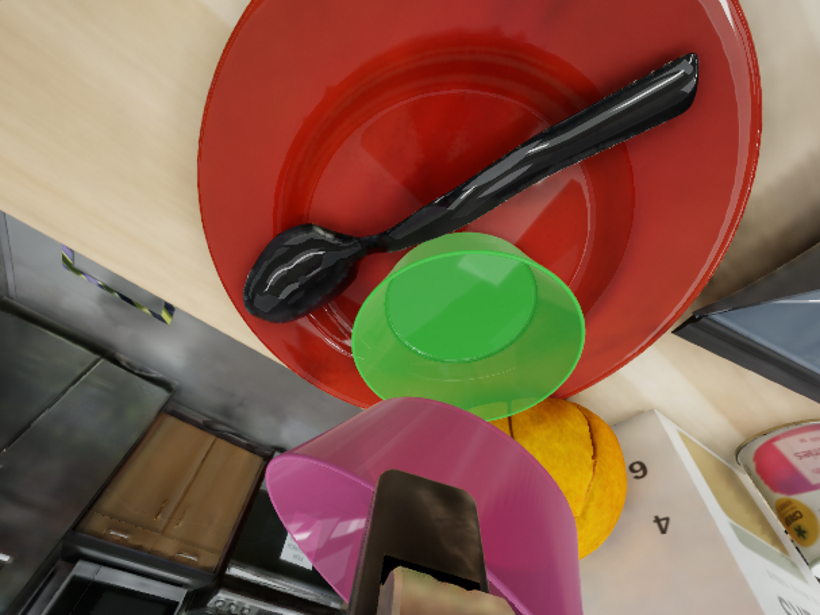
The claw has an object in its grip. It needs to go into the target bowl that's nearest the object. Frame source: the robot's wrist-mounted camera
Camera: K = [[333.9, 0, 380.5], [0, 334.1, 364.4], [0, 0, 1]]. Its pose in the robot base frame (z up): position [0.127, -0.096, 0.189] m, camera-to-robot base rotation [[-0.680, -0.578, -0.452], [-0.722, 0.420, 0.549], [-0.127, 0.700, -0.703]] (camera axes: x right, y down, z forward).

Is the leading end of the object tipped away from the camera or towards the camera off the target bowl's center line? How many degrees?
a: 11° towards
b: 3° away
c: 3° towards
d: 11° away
d

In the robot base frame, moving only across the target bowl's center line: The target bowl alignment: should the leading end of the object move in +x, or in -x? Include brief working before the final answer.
Move right ≈ 6.7 mm, along [-0.55, -0.84, 0.00]
Move away from the camera ≈ -13.7 mm, along [-0.84, 0.55, 0.00]
x: 6.7 × -0.55 + -13.7 × -0.84 = 7.8 mm
Final answer: +x

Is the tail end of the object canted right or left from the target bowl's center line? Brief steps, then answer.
Leading end at [450, 485]
10 mm back along its center line: [440, 503]
If it were straight, that would be at [451, 508]
The difference has a component of 11.0 px left
At about 2.48 px/mm, that's 11.0 / 2.48 = 4.4 mm
Its tail end leans asin(4.4 / 10) = 26° that way, so its leading end points right
Final answer: Left

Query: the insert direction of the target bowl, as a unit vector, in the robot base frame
[0.00, 0.00, -1.00]

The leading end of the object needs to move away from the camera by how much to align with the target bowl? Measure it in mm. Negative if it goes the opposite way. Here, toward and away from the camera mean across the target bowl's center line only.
-13.7

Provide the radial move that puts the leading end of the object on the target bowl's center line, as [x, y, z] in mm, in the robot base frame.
[7.8, -13.1, 0.0]

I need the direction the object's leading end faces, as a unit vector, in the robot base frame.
[-0.38, -0.28, -0.88]

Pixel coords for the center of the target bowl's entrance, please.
[460, 356]

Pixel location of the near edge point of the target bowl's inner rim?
[458, 255]

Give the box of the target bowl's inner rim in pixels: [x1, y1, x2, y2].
[355, 254, 580, 420]

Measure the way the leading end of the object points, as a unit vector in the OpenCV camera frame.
[0.57, -0.51, 0.64]

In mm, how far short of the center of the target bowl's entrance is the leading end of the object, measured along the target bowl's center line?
66.8 mm

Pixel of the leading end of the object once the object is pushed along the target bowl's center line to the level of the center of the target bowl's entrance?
[448, 374]
